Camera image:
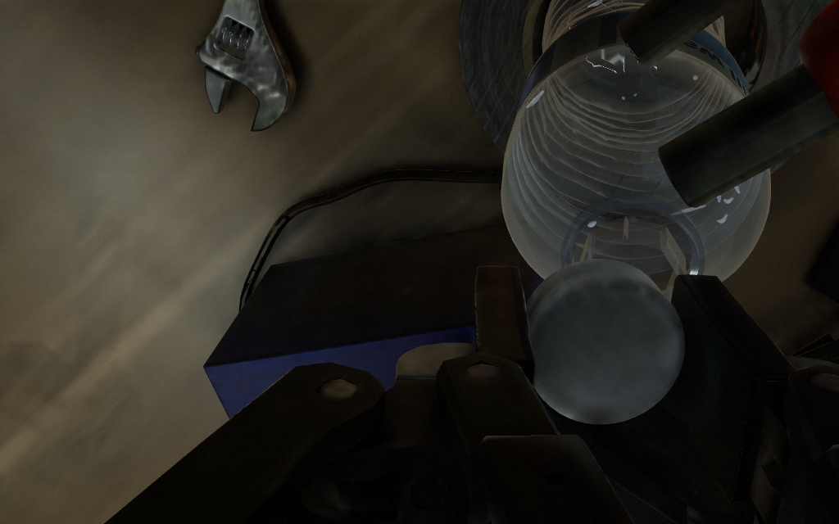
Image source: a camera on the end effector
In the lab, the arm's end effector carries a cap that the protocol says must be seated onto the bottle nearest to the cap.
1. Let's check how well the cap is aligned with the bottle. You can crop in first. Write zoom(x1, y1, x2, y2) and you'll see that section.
zoom(350, 100, 720, 470)
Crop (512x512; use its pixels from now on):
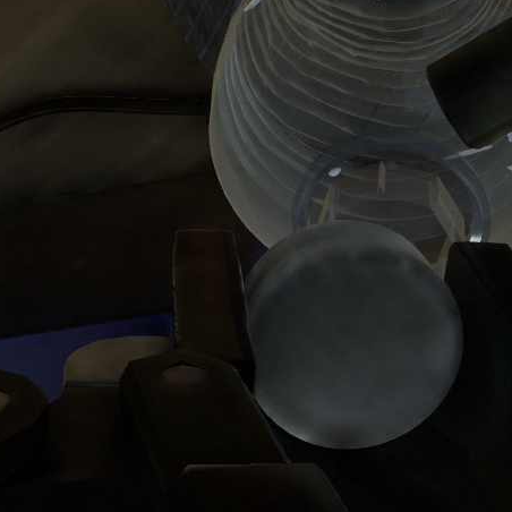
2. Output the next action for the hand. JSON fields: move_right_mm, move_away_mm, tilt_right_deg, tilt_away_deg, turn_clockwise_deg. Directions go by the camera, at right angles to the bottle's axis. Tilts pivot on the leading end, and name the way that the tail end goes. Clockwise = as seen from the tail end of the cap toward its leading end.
{"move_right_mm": 5.9, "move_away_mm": 6.1, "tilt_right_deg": -13, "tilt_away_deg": 10, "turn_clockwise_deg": 0}
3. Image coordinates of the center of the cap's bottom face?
(337,319)
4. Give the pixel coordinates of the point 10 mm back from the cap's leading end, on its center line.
(352,354)
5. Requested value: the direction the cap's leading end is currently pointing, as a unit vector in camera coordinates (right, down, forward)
[-0.01, -0.35, 0.94]
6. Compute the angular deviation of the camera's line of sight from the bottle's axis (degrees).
31 degrees
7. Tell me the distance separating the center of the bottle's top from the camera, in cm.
19.5 cm
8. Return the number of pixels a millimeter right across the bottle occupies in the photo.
7.1
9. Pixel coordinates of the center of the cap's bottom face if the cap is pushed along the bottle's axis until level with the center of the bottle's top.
(347,211)
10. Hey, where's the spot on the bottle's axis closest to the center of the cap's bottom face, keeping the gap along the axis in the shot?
(382,362)
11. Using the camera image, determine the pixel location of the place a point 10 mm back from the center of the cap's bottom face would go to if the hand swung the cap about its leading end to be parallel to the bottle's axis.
(332,365)
